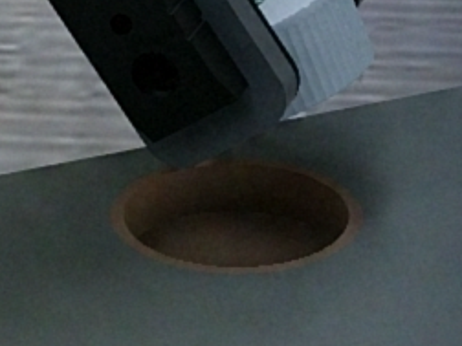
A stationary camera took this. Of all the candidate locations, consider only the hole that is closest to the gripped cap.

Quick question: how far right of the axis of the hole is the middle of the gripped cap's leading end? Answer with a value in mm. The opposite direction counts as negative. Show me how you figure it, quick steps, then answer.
Leading end at (268, 91), hole at (235, 213)
Gap along the axis ≈ 16.5 mm
Pushed straight in, it lands at (266, 195)
Its miss has a component of 30.9 px right
Scale that way ≈ 7.09 px/mm
Offset = 30.9 / 7.09 = 4.4 mm
=> 4.4

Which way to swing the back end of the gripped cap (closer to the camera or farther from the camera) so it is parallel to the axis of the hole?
Closer

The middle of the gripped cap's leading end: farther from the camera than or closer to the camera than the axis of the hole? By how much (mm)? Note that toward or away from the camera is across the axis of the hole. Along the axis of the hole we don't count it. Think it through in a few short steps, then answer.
Leading end at (268, 91), hole at (235, 213)
Gap along the axis ≈ 16.5 mm
Pushed straight in, it lands at (266, 195)
Its miss has a component of 18.3 px farther from the camera
Scale that way ≈ 3.21 px/mm
Offset = 18.3 / 3.21 = 5.7 mm
=> Farther, 5.7 mm

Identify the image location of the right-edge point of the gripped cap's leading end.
(375, 54)

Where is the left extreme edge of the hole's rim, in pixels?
(123, 212)

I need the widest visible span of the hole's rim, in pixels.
225 px

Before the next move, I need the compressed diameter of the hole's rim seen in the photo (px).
103 px

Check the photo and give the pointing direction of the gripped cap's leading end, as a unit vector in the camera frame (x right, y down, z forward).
[0.39, 0.87, 0.30]

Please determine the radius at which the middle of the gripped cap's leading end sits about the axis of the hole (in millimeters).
7.2 mm
